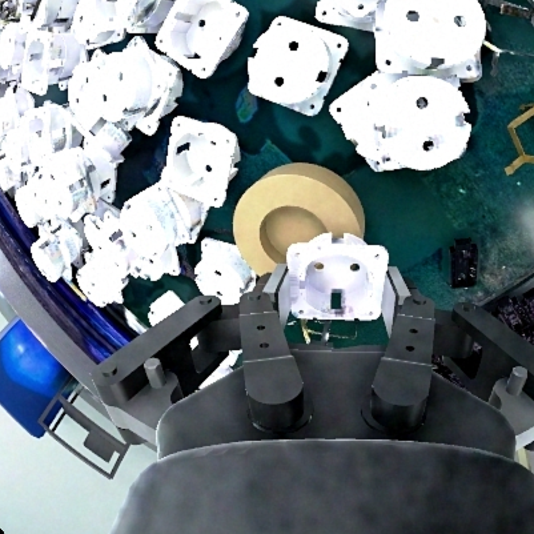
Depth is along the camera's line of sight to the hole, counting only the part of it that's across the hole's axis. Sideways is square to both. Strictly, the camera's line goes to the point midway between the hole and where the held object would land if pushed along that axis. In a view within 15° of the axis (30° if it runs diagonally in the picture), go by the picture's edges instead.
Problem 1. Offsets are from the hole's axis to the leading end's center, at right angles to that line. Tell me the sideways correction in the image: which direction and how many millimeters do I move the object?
Left, 27.7 mm
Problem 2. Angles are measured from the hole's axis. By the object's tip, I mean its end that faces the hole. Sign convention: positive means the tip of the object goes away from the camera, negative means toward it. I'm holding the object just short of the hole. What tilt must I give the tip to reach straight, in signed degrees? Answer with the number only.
-4
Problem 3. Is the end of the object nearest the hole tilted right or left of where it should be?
left
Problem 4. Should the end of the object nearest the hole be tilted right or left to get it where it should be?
right
